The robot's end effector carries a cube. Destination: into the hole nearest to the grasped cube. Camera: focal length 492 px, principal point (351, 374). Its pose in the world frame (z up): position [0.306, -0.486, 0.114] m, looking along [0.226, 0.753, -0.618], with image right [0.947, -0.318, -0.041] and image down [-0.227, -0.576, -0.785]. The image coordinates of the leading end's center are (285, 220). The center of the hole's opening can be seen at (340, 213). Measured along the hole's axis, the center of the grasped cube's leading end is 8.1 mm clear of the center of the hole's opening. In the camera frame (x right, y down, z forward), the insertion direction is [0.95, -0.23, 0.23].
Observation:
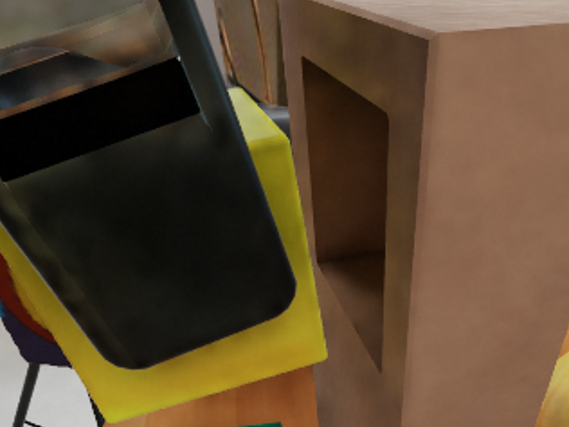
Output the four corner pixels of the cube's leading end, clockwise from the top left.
(242, 85), (290, 135), (329, 361), (282, 266)
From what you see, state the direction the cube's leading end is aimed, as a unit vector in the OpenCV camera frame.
[0.94, -0.29, 0.18]
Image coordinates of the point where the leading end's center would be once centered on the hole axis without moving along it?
(285, 222)
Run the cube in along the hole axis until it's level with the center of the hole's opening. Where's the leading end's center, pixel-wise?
(340, 211)
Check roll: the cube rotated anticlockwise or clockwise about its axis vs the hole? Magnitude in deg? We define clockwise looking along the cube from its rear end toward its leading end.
anticlockwise, 2°
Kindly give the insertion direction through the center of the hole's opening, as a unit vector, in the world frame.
[1.00, 0.00, 0.00]
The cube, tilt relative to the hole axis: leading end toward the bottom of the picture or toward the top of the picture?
up
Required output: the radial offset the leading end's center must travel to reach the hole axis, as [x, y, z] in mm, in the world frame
[0.0, -0.2, -0.1]
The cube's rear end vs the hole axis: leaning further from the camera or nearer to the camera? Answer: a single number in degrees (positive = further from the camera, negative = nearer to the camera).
+1
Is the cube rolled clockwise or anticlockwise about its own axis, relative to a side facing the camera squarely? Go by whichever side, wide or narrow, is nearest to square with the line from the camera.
clockwise
